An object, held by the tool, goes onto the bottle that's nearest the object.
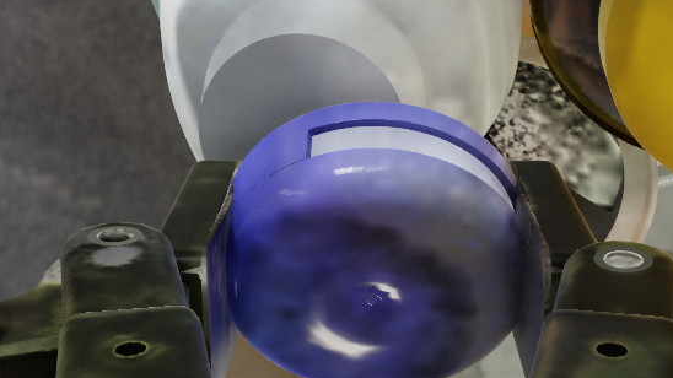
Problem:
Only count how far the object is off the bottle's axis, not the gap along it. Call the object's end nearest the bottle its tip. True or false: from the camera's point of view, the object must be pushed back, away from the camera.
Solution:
False
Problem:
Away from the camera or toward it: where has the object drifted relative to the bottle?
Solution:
Away from it
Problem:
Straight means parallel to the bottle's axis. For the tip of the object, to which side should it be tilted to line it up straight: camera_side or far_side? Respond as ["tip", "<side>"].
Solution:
["tip", "far_side"]
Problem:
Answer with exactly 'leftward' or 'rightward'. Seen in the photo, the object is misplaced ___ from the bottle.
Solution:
rightward
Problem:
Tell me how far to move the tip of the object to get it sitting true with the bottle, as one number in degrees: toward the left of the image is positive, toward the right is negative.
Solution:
-8°
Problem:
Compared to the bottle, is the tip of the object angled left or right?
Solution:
Left.
